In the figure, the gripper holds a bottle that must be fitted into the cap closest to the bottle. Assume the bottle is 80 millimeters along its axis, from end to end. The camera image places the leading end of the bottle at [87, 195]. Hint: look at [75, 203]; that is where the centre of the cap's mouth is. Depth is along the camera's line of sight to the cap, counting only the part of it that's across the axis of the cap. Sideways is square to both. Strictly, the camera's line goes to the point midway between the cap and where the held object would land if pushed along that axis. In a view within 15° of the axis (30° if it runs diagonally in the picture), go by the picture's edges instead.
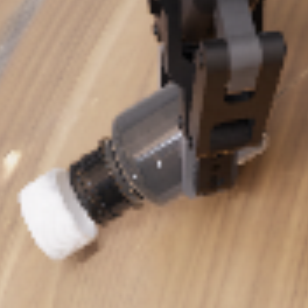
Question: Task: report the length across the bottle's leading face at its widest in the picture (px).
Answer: 72
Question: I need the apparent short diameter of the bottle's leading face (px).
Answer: 23
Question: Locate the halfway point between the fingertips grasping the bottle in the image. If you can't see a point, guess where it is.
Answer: [195, 139]
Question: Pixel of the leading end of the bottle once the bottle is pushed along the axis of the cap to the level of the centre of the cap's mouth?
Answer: [77, 202]
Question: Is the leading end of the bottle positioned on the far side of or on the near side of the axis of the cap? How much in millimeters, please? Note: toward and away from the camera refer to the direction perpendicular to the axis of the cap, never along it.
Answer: Unclear from this view: probably between 7.0 mm to the near side and 17.0 mm to the far side. A closer look or another angle would help.
